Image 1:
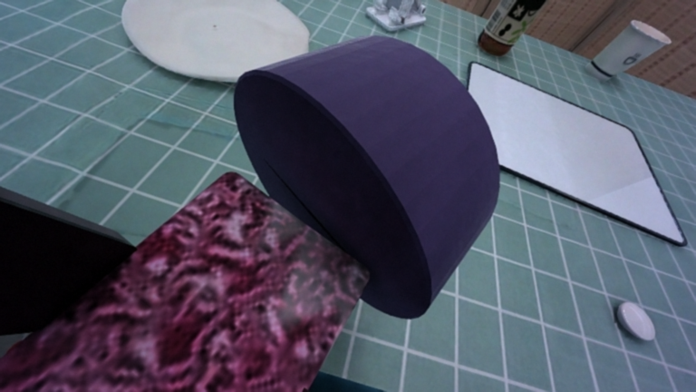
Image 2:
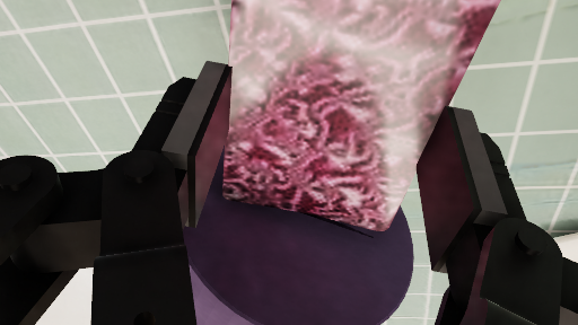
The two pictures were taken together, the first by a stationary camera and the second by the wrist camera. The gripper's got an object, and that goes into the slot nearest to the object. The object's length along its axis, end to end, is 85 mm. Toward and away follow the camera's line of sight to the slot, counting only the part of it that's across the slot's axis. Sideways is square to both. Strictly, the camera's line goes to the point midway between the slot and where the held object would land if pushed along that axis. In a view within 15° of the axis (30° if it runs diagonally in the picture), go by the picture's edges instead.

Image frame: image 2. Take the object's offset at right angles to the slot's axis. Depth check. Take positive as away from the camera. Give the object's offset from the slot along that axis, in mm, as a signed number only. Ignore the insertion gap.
-6.2
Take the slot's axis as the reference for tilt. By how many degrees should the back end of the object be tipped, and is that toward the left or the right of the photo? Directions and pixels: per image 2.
13°, toward the right.
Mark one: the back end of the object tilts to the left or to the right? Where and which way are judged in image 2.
left
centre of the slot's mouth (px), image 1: [311, 214]
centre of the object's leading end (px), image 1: [299, 218]
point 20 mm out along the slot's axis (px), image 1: [261, 251]
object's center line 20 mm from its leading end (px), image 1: [252, 273]
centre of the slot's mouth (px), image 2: [302, 210]
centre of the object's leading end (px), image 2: [304, 214]
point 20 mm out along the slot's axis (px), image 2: [325, 176]
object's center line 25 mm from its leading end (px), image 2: [318, 161]
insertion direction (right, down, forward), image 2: [-0.35, 0.62, 0.70]
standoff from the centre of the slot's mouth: 5.8 mm
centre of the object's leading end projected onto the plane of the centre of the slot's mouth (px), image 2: [298, 223]
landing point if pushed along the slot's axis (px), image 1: [314, 208]
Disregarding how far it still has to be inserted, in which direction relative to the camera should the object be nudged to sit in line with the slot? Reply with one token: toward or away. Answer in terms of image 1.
away
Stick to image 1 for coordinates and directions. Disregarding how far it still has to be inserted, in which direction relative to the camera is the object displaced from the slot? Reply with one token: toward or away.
toward
